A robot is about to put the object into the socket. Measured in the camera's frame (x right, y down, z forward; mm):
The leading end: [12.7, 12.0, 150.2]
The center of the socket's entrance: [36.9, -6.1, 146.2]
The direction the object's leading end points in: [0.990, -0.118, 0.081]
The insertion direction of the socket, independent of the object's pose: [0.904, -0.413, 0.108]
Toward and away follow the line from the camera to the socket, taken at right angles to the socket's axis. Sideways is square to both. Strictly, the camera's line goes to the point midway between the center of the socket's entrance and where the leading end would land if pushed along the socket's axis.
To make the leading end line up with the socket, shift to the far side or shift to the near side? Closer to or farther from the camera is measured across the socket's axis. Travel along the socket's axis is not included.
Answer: Near side

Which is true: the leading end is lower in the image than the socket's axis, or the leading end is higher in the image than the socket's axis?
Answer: Lower

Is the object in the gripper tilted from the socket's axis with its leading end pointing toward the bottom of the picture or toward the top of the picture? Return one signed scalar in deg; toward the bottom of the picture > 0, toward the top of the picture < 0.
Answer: 18
